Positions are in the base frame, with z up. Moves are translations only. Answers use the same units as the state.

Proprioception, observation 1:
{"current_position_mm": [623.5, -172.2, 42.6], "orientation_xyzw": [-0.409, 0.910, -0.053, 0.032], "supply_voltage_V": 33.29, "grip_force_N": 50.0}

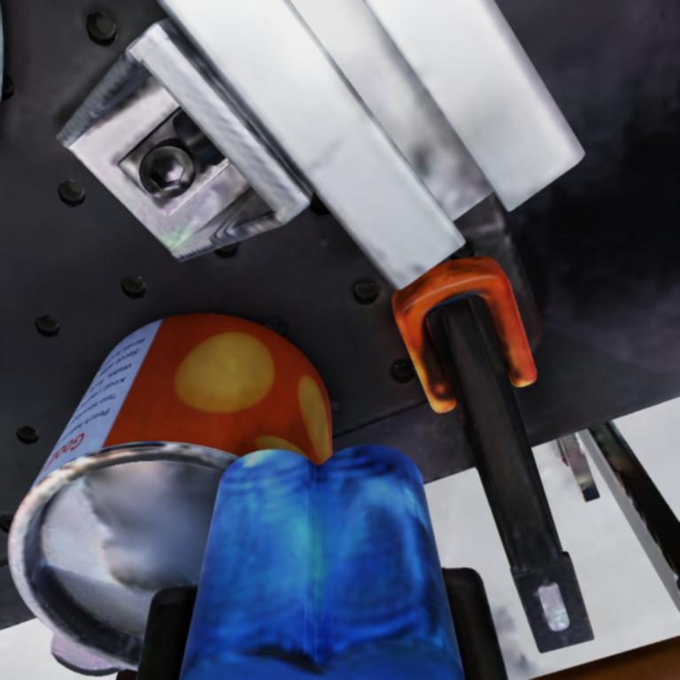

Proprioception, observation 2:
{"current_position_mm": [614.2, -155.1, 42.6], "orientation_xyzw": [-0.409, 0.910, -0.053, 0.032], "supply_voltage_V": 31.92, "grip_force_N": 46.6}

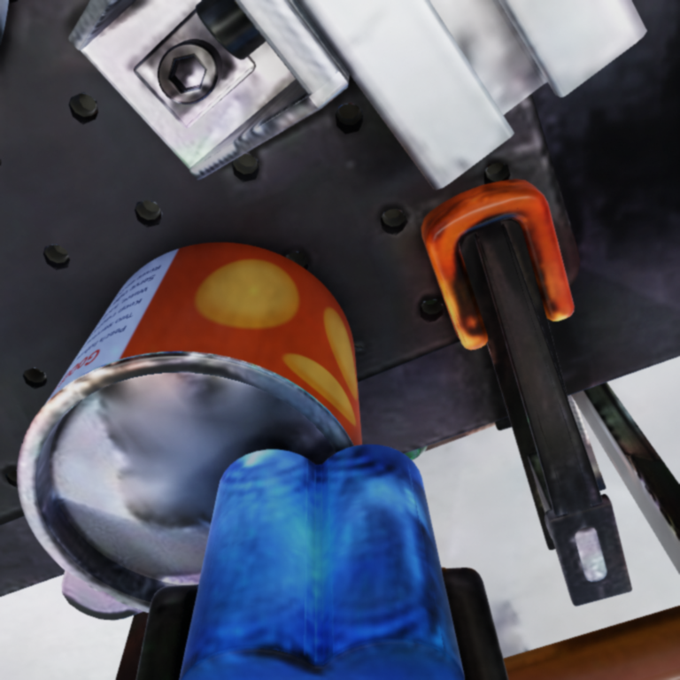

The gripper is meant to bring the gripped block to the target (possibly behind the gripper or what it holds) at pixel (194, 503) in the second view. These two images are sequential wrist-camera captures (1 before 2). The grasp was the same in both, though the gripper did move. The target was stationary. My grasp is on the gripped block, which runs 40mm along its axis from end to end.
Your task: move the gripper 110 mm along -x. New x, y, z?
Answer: [504.2, -155.1, 42.6]
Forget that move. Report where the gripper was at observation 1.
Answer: [623.5, -172.2, 42.6]
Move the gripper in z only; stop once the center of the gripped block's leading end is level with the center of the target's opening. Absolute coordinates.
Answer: [614.2, -155.1, 39.6]
